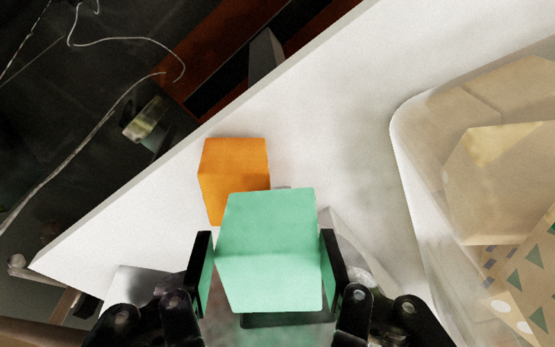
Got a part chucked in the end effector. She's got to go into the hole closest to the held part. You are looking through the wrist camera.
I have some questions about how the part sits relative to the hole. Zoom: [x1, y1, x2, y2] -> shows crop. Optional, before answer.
[180, 117, 410, 347]
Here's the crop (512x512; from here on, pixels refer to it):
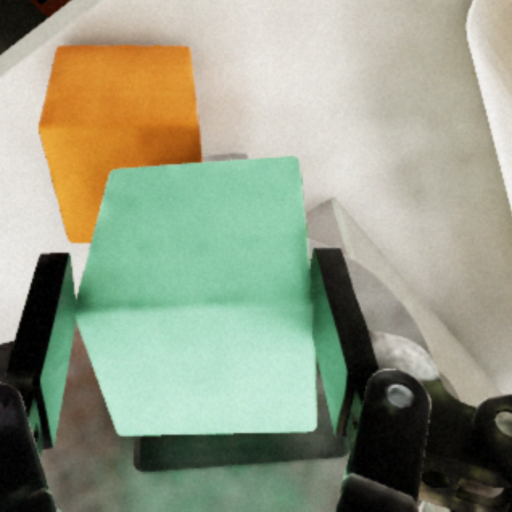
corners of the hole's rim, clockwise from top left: x=141, y=303, x=318, y=290, x=353, y=456, x=131, y=473
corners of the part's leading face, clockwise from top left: x=142, y=290, x=304, y=282, x=316, y=434, x=116, y=438
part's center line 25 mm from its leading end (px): x=207, y=306

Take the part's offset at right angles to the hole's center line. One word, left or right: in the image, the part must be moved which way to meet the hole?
right

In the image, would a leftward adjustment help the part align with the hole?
No

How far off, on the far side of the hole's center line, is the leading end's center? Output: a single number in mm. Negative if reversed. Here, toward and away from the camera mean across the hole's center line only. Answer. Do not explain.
+3.6

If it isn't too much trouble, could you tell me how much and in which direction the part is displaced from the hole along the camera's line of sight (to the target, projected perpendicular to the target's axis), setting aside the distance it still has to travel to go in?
3.6 mm away from the camera
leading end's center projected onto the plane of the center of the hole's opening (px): x=219, y=363

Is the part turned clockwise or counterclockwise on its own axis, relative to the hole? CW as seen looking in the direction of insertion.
clockwise

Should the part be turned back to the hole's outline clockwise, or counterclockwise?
counterclockwise
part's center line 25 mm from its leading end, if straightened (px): x=213, y=306

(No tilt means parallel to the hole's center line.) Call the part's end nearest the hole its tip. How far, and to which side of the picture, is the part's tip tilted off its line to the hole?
4° to the right
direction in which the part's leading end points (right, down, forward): [0.14, 0.79, 0.60]

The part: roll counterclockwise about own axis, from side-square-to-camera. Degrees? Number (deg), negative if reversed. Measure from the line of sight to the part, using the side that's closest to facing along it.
-14
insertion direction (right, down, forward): [0.06, 0.79, 0.61]
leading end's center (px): x=218, y=353
